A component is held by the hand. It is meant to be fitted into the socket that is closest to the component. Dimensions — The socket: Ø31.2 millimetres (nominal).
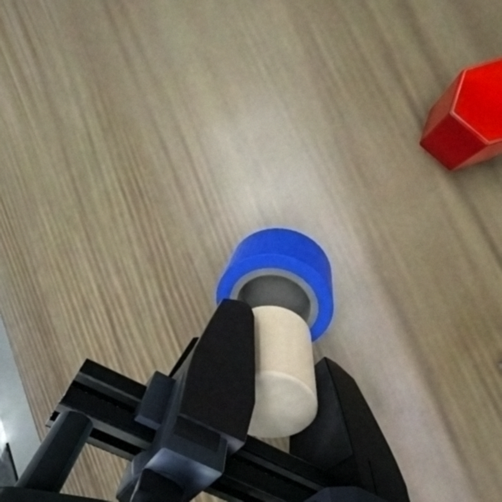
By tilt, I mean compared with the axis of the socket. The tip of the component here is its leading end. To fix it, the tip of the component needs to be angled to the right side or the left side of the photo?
It needs to be angled to the right side.
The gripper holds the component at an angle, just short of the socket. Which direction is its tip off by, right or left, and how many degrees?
Left, 5.3 degrees
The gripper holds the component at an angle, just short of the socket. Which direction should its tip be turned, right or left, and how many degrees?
Right, 5.3 degrees
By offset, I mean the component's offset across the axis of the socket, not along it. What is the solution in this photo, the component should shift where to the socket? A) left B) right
A
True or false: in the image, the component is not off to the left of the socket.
True
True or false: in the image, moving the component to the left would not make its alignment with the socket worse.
True
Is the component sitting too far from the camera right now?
No
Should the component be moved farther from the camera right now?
Yes
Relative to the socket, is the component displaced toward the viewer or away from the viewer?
Toward the viewer
